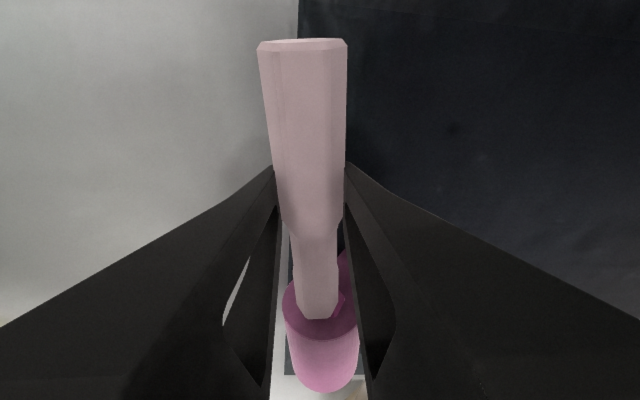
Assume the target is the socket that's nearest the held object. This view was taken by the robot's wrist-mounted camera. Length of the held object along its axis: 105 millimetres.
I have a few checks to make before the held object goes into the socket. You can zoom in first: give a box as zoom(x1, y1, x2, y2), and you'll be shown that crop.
zoom(210, 150, 440, 380)
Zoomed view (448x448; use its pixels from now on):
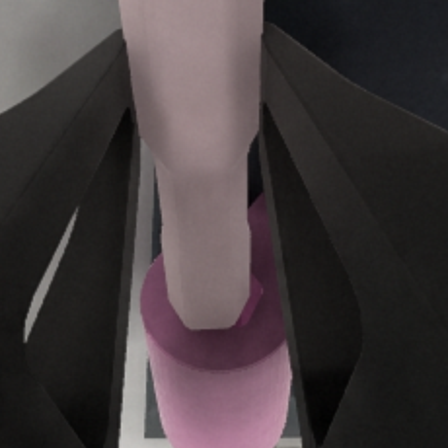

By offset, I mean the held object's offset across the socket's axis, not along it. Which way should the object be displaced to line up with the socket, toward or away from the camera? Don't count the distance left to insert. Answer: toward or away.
away

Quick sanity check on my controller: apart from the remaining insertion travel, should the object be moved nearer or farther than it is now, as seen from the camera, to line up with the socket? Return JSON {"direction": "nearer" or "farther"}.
{"direction": "farther"}

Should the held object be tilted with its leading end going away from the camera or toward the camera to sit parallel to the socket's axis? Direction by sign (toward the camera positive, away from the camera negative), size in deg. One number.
-1.8

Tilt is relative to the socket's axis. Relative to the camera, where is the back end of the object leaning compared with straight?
Away from the camera

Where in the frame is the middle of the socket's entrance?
(219, 291)

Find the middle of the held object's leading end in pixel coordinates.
(209, 298)

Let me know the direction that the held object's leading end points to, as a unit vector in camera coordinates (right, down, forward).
[0.03, 0.83, 0.55]

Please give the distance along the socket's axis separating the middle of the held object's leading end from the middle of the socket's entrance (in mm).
2.2

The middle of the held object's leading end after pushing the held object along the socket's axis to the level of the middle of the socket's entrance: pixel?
(209, 303)
